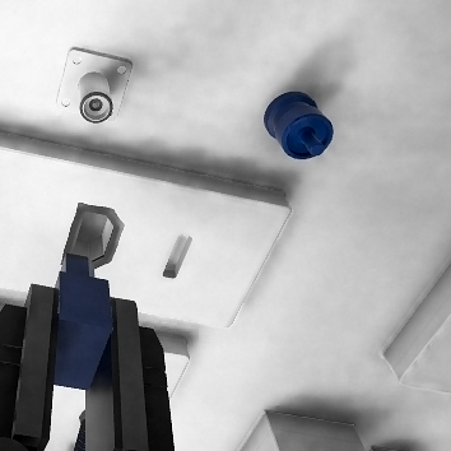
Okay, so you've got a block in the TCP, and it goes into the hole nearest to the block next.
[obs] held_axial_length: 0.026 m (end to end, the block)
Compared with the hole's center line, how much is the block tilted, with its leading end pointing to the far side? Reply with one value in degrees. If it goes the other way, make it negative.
-1
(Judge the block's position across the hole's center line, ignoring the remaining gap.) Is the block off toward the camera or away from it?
toward
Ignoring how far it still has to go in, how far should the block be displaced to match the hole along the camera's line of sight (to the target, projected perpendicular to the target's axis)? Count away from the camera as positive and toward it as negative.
+6.5 mm
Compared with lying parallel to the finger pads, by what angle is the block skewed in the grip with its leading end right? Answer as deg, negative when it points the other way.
0
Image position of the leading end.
(73, 279)
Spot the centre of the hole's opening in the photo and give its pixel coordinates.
(93, 239)
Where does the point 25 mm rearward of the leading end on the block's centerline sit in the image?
(74, 352)
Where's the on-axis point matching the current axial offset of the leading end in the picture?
(97, 297)
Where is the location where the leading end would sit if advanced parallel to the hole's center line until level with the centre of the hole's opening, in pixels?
(71, 222)
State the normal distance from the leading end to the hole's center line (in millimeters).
9.0 mm
